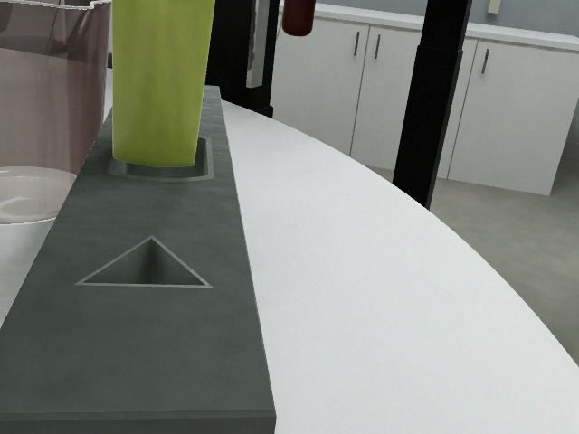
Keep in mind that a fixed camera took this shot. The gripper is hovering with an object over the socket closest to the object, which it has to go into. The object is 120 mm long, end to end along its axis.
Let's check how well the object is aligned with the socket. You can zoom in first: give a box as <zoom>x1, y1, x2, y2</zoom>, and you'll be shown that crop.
<zoom>50, 0, 350, 300</zoom>
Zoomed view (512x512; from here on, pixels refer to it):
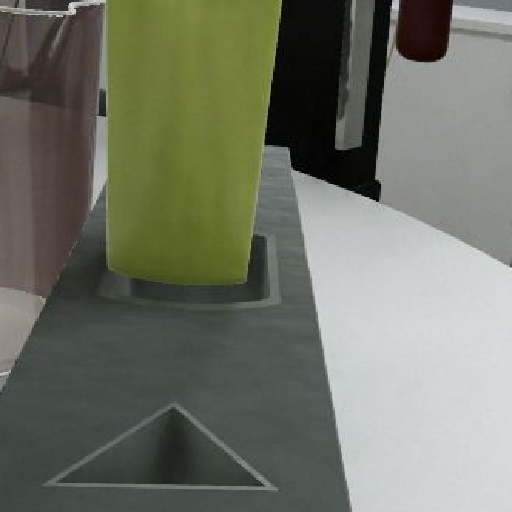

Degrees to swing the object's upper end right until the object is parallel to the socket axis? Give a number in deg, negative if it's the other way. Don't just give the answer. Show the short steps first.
Bottom at (181, 259)
30 mm back along its center line: (193, 81)
If it were straight, that would be at (185, 81)
The difference has a component of 7.8 px right
At about 6.32 px/mm, that's 7.8 / 6.32 = 1.2 mm
Its upper end leans asin(1.2 / 30) = 2° that way, so its bottom points left
So: -2

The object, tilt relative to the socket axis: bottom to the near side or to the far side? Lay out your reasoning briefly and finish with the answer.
If it were straight, the object would be seen about 72° from end-on
It's seen about 74° from end-on
Its upper end leans 74 - 72 = 2° to the far side, so its bottom points to the near side
So: Near side
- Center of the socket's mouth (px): (194, 261)
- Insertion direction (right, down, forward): [-0.11, 0.91, 0.39]
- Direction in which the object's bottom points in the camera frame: [-0.14, 0.93, 0.35]
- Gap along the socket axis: 1.2 mm
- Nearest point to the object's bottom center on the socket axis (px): (194, 254)
